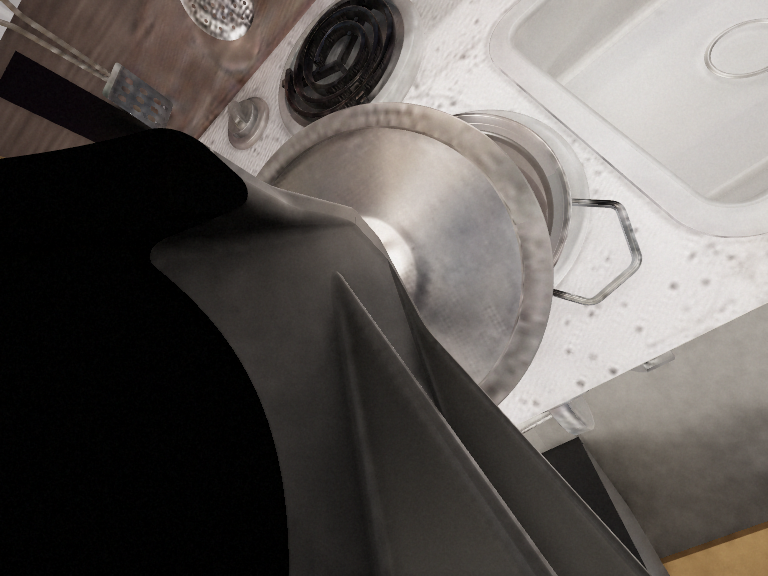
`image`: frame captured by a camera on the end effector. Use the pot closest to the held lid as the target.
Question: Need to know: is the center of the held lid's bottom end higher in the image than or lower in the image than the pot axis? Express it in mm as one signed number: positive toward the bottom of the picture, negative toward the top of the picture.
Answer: 37.2
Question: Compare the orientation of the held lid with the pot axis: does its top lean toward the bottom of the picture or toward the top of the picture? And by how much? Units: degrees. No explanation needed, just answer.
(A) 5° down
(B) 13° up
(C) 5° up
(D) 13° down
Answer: D
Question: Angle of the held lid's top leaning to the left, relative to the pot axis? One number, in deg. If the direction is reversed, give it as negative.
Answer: -8
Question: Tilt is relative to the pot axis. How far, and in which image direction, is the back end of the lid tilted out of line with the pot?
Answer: 8° to the right
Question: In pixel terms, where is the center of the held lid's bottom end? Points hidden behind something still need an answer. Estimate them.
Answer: [362, 279]
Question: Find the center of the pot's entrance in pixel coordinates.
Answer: [437, 218]
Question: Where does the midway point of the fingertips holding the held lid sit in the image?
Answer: [320, 249]
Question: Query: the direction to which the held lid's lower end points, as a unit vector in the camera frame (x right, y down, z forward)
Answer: [0.31, -0.05, 0.95]
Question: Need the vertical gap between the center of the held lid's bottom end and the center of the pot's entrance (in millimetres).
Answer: 52.5
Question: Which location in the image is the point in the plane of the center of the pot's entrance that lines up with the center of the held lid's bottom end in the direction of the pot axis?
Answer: [422, 301]
